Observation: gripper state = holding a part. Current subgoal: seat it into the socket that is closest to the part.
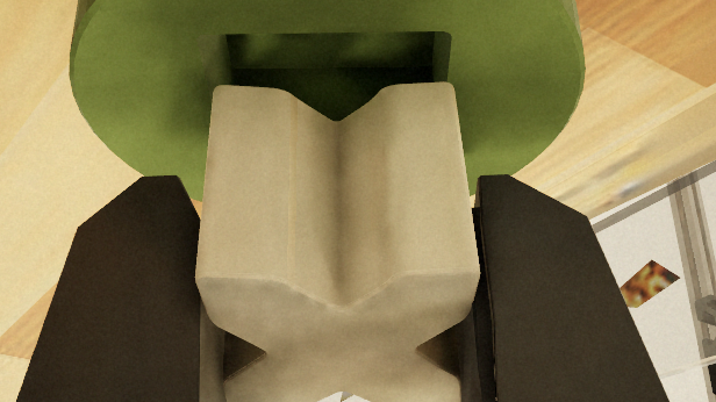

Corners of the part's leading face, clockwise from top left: (212, 83), (457, 79), (440, 233), (233, 237)
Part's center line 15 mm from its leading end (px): (339, 272)
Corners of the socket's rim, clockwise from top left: (195, 34), (455, 31), (437, 164), (225, 167)
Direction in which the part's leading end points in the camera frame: [-0.03, -0.75, 0.66]
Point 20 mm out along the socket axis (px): (329, 271)
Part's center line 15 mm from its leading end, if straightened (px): (337, 289)
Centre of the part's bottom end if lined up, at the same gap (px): (329, 146)
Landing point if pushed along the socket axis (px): (336, 124)
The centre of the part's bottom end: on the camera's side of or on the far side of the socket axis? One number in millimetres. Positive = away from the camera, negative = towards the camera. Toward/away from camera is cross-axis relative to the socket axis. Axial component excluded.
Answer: +3.7
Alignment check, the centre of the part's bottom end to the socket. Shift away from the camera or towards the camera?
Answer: Towards
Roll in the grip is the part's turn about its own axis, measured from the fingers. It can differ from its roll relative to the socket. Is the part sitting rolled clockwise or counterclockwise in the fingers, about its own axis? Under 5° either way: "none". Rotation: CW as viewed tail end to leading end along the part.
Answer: none
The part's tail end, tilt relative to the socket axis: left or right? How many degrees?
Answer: 1° right
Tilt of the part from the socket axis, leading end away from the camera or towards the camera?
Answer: Away
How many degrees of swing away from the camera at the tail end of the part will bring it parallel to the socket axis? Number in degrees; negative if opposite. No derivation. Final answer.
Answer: +12
